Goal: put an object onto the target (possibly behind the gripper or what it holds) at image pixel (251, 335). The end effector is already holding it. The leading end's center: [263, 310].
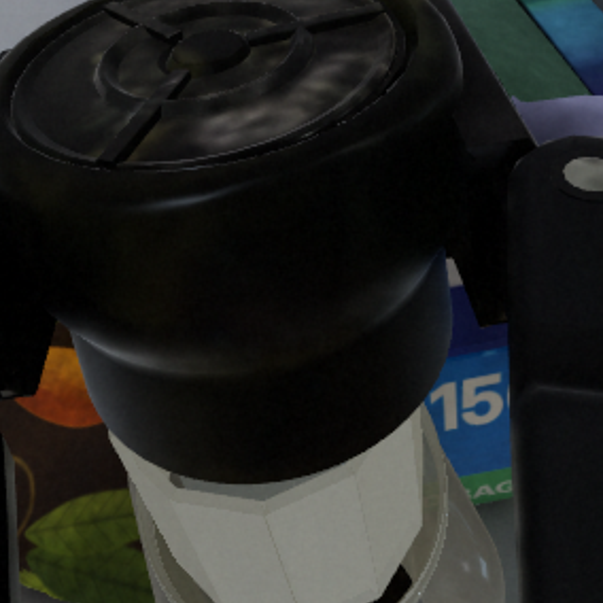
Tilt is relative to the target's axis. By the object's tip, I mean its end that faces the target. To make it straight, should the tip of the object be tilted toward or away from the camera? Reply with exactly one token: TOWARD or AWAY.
AWAY
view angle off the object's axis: 44 degrees
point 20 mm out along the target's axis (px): [222, 238]
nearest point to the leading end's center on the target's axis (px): [245, 316]
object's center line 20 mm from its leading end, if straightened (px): [235, 208]
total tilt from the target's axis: 10 degrees
